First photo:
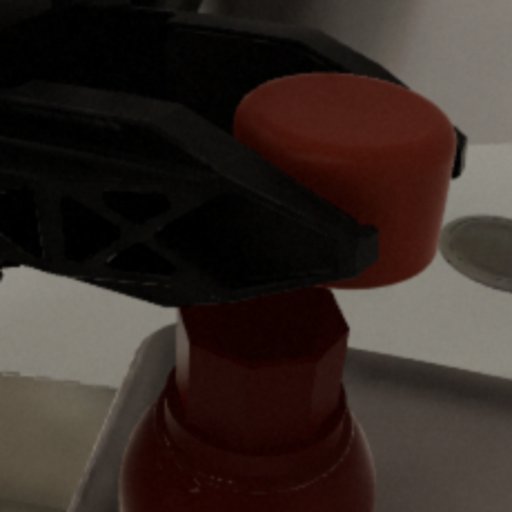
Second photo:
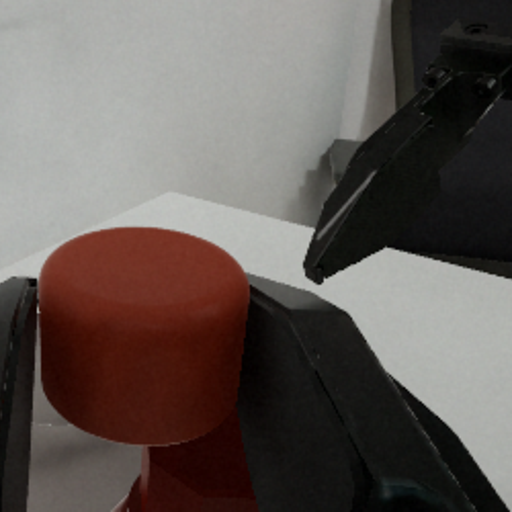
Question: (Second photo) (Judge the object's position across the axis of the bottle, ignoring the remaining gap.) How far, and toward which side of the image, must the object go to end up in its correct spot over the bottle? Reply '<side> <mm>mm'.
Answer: right 14mm
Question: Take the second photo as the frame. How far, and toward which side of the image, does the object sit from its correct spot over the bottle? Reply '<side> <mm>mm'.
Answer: left 14mm
